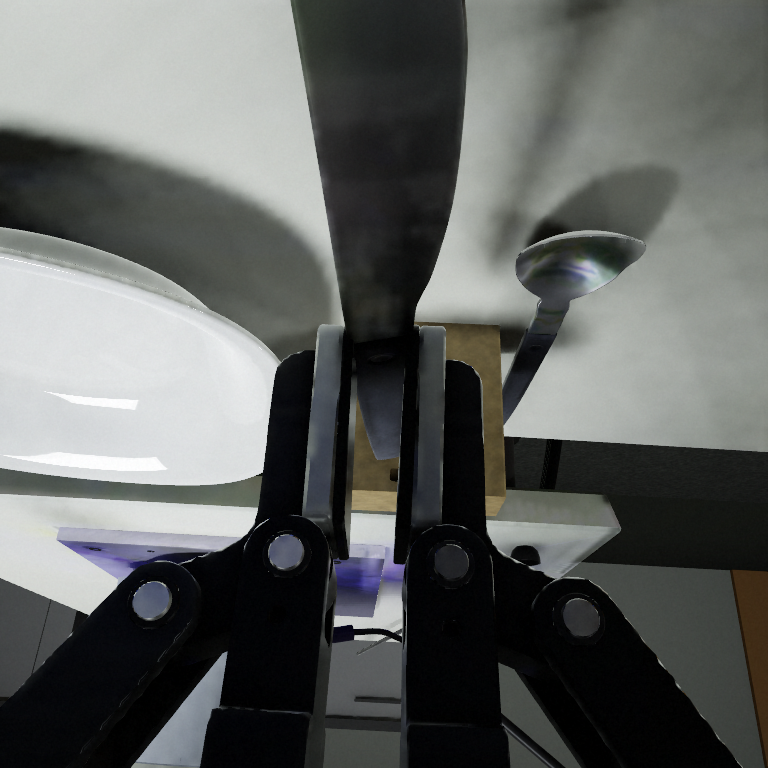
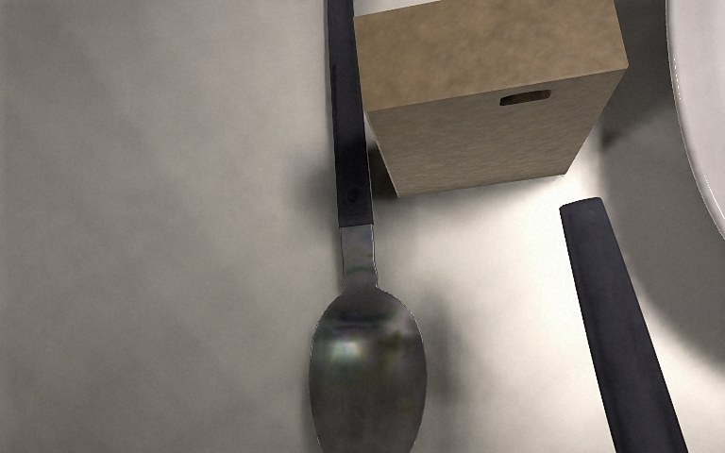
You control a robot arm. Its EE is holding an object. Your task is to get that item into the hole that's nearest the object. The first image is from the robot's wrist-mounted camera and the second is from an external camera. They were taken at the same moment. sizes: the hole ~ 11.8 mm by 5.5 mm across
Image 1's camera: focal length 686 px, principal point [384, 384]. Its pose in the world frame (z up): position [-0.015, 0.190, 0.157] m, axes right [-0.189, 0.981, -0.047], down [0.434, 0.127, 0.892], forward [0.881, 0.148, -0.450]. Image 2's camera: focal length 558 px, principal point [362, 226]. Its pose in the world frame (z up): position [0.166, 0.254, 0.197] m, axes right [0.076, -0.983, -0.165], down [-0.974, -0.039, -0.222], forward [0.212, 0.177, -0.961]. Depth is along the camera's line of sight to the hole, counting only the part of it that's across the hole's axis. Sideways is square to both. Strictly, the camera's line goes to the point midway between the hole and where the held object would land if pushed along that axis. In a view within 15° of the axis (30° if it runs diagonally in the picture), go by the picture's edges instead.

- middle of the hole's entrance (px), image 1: [405, 475]
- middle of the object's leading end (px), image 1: [388, 454]
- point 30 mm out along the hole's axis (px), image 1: [409, 446]
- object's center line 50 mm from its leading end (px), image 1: [386, 420]
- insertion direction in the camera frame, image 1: [-0.01, 0.45, 0.89]
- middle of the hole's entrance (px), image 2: [525, 97]
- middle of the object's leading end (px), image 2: [578, 201]
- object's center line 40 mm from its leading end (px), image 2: [631, 388]
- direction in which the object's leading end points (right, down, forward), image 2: [-0.09, -0.91, 0.41]
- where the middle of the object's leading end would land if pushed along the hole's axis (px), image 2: [556, 88]
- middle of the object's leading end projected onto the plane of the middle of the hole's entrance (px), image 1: [387, 480]

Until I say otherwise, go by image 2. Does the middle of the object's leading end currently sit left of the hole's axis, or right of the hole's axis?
right

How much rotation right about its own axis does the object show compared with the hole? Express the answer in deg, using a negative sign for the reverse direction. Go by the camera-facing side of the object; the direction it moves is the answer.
-12

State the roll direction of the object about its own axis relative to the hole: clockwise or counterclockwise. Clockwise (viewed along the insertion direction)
counterclockwise

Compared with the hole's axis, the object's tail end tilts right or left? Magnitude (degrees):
right, 4 degrees

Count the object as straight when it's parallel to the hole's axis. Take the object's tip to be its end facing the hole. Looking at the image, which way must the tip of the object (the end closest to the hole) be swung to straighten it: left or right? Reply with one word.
right

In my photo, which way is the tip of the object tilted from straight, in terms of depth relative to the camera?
Away from the camera

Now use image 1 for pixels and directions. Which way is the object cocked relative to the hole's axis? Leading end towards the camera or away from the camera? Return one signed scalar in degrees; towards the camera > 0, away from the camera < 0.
-11

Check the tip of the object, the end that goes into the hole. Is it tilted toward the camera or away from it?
Away from it
